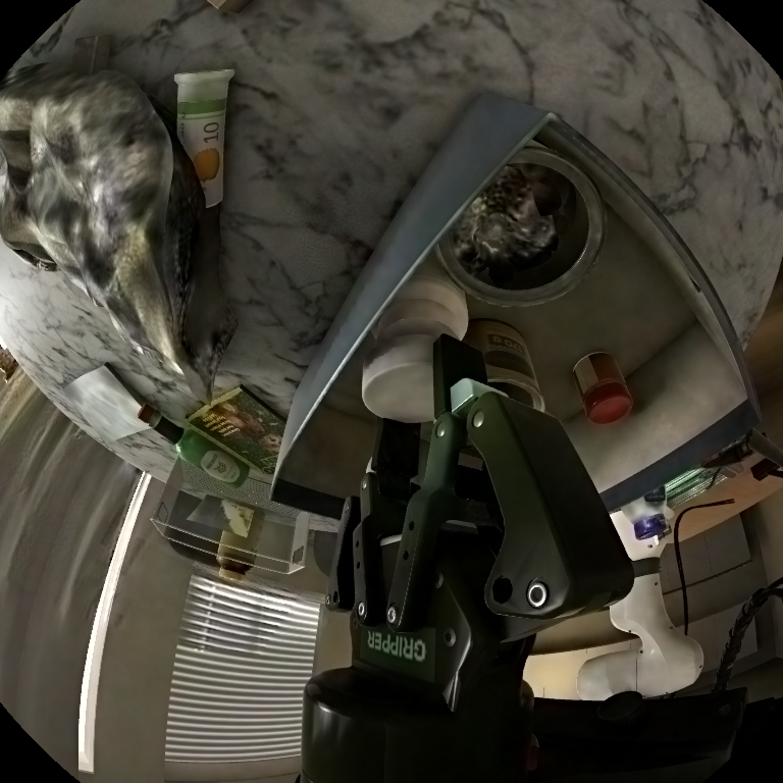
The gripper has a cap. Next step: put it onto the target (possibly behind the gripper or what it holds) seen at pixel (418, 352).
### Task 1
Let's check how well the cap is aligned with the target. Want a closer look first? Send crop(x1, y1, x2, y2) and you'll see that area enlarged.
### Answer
crop(340, 270, 500, 430)
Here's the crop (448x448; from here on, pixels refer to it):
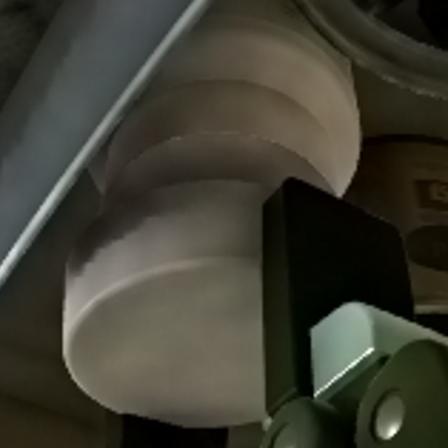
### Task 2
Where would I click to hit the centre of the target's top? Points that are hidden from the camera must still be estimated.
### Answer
(220, 229)
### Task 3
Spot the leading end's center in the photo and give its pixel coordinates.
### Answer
(208, 277)
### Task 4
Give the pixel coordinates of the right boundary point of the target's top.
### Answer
(343, 233)
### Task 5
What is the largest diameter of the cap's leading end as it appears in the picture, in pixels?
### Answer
285
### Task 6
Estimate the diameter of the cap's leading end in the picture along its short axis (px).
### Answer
176
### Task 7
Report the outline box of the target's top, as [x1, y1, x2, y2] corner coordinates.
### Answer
[98, 133, 341, 311]
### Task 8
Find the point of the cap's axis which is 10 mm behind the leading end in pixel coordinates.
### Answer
(212, 327)
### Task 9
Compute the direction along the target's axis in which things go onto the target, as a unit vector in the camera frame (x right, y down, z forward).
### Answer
[0.06, -0.77, 0.64]
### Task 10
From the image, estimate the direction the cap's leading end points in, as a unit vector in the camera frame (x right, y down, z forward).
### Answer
[-0.03, -0.83, 0.56]
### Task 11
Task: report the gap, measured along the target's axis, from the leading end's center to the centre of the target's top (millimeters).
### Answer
8.2
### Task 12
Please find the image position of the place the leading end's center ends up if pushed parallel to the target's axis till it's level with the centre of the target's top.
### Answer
(209, 242)
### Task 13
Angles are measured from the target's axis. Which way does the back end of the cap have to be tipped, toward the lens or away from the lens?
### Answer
Toward the lens
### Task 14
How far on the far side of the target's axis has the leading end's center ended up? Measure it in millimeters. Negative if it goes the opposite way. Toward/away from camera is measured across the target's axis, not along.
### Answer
3.0
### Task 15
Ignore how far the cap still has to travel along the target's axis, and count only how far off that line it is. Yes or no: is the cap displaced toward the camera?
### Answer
No
